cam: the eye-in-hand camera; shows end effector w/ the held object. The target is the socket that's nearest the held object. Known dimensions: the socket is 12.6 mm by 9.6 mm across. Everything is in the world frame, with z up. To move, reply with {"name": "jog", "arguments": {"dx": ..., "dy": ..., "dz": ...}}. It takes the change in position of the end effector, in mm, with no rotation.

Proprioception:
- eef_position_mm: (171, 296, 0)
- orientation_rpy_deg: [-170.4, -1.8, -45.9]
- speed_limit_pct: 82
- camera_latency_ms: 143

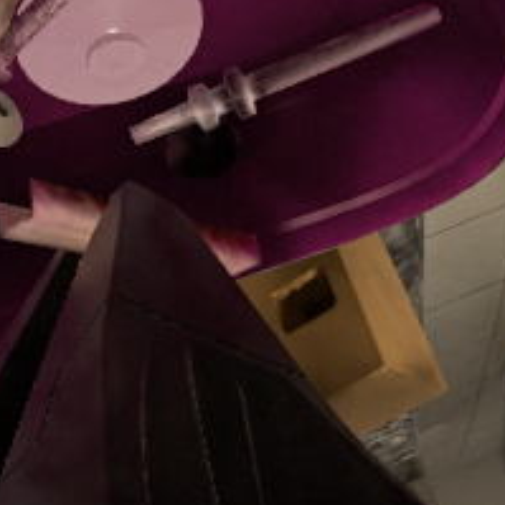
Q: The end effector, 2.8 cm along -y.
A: {"name": "jog", "arguments": {"dx": 0, "dy": -28, "dz": 0}}
